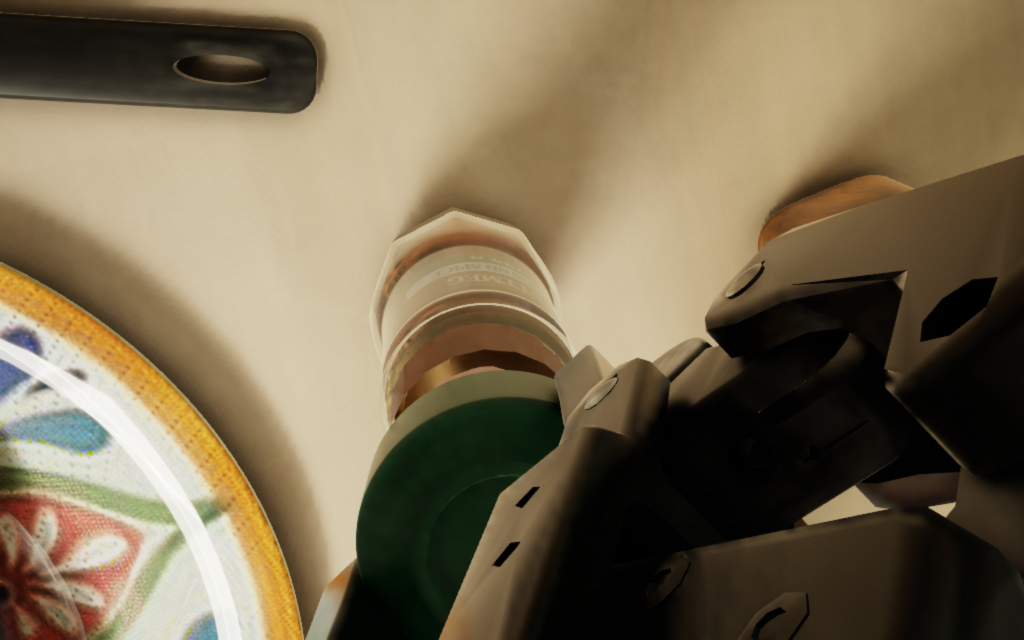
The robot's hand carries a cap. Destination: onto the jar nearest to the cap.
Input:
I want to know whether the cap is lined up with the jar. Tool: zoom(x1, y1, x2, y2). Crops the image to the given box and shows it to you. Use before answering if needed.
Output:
zoom(260, 90, 780, 610)
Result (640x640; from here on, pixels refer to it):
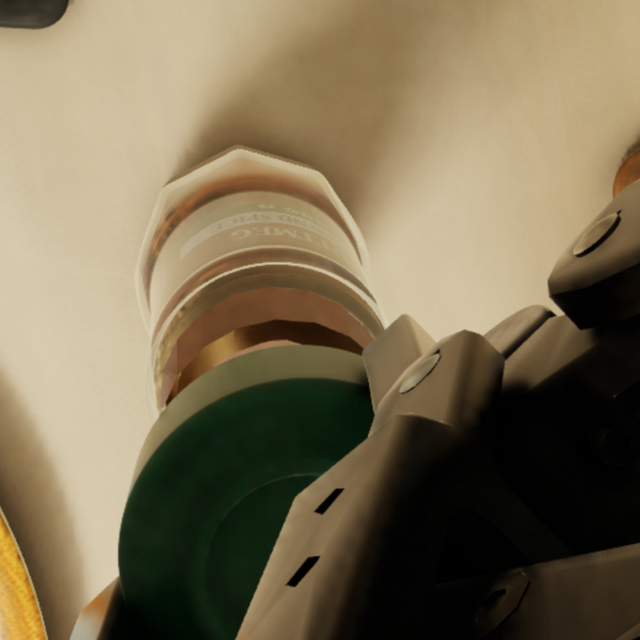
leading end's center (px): [297, 503]
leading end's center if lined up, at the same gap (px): [299, 542]
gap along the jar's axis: 33 mm
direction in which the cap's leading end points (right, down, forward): [-0.06, -0.24, 0.97]
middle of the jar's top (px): [280, 440]
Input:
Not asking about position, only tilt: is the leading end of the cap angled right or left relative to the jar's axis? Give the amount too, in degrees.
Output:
1 deg right
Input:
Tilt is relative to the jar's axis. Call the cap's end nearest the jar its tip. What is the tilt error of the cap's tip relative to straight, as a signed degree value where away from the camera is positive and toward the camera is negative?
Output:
+2°
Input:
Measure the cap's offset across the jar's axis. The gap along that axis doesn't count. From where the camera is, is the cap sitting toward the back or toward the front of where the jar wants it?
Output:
front
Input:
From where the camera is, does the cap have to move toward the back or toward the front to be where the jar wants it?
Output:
back
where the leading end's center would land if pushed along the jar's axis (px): [279, 406]
